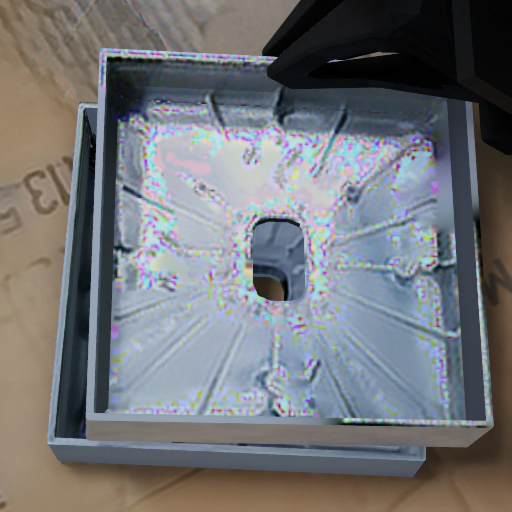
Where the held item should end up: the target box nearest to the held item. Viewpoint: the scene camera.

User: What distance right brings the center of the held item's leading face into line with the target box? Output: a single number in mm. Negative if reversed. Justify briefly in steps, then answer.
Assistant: Lower end at (278, 262), target box at (244, 273)
Gap along the axis ≈ 8.1 mm
Pushed straight on, it lands at (277, 270)
Its miss has a component of 32.2 px right
Scale that way ≈ 2.76 px/mm
Offset = 32.2 / 2.76 = 11.7 mm
Answer: -11.7
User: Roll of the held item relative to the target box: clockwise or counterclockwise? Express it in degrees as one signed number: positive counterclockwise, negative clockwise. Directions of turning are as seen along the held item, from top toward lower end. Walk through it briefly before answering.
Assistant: Across its lower end, its midline runs from (93, 257) to (458, 268)
Matched to the target box, that would run from (93, 249) to (458, 275)
So it's rolled about 3° counterclockwise
Answer: +3
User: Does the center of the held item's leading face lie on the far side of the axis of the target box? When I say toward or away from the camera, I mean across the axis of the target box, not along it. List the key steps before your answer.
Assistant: Lower end at (278, 262), target box at (244, 273)
Gap along the axis ≈ 8.1 mm
Pushed straight on, it lands at (277, 270)
Its miss has a component of 5.9 px away from the camera
Scale that way ≈ 2.61 px/mm
Offset = 5.9 / 2.61 = 2.3 mm
Answer: Yes
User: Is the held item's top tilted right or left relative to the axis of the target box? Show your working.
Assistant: Lower end at (278, 262)
30 mm back along its center line: (289, 232)
If it were straight, that would be at (281, 232)
The difference has a component of 7.2 px right
At about 2.98 px/mm, that's 7.2 / 2.98 = 2.4 mm
Its top leans asin(2.4 / 30) = 5° that way, so its lower end points left
Answer: Right
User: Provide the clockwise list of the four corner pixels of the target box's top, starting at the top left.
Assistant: (78, 100), (426, 116), (427, 462), (45, 445)
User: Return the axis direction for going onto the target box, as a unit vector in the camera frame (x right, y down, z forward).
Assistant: [-0.02, 0.34, 0.94]
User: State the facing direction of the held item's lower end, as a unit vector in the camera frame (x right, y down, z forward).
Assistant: [-0.10, 0.34, 0.94]
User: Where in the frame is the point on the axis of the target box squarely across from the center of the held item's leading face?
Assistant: (245, 265)
